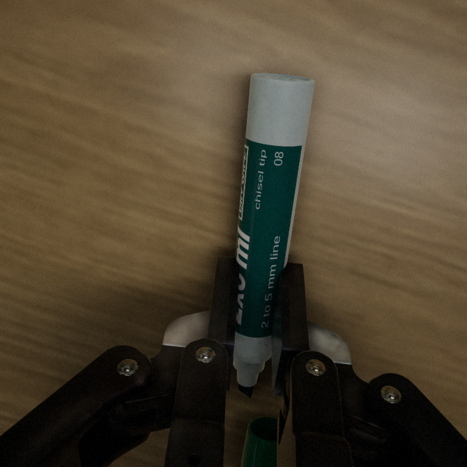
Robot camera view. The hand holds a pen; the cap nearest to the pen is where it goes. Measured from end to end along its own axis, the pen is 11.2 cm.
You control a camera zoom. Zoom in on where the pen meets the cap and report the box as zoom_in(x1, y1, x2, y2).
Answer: zoom_in(130, 277, 320, 467)
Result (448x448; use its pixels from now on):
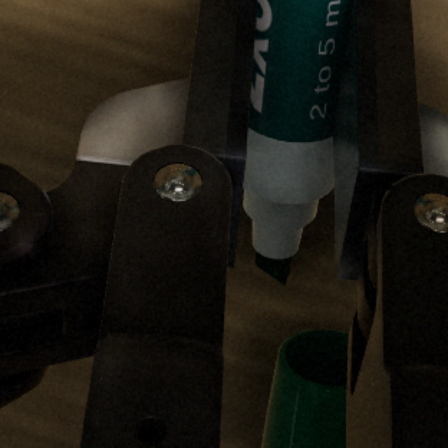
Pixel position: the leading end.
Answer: [278, 276]
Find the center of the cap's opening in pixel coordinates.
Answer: [329, 357]
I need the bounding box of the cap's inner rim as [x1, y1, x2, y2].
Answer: [285, 330, 373, 385]
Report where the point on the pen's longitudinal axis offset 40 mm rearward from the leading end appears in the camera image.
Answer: [305, 52]
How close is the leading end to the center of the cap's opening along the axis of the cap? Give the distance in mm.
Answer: 9.9 mm
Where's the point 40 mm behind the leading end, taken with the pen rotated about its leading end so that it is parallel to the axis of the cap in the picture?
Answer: [299, 35]
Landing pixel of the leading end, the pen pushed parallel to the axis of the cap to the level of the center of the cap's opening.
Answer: [273, 332]
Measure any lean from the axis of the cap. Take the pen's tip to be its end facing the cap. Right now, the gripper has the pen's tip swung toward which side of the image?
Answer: Left
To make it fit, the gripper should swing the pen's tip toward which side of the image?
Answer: Right
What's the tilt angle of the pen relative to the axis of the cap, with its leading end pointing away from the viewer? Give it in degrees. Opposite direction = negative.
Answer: 8.2
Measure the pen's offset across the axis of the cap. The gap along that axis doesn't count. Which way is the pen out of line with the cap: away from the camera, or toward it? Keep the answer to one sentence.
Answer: It is out of line away from the camera.
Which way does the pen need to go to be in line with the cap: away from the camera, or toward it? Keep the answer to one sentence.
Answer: It needs to go toward the camera.
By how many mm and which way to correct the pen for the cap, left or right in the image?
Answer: 9.0 mm right
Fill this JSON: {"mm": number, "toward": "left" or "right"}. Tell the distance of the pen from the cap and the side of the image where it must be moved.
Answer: {"mm": 9.0, "toward": "right"}
